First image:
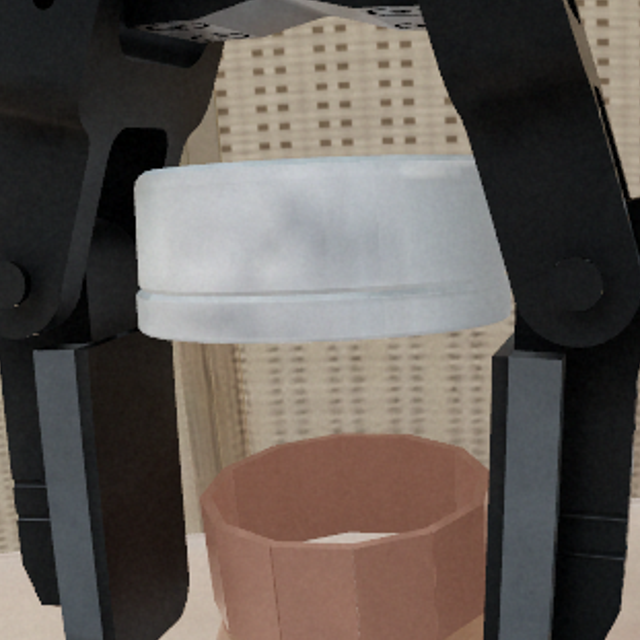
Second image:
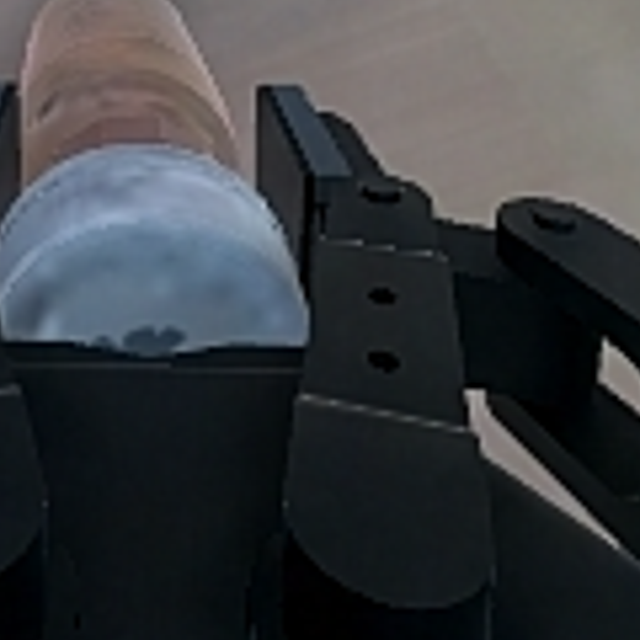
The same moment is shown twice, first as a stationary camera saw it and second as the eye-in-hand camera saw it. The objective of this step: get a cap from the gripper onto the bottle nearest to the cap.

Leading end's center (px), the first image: (325, 316)
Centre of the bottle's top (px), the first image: (345, 483)
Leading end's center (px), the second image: (139, 286)
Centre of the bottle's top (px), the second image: (135, 245)
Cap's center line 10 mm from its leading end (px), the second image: (143, 334)
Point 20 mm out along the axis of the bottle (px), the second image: (139, 305)
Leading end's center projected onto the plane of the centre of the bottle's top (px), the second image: (135, 225)
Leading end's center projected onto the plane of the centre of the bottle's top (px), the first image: (338, 493)

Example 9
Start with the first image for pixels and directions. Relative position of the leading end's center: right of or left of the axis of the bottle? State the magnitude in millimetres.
1.0 mm left

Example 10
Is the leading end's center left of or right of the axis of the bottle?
Left

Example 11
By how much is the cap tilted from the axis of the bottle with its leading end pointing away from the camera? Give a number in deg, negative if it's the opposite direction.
-8

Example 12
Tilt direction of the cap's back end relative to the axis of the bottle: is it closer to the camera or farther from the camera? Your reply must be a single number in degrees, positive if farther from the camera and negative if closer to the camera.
8

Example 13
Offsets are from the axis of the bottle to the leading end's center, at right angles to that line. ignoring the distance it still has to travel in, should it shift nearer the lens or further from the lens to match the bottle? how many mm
further from the lens, 3.0 mm

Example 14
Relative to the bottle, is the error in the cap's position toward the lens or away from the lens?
Toward the lens

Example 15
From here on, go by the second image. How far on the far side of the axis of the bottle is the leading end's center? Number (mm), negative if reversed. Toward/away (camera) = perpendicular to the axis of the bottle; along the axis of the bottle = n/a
-3.2

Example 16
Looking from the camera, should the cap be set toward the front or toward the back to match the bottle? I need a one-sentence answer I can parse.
It should be set toward the back.
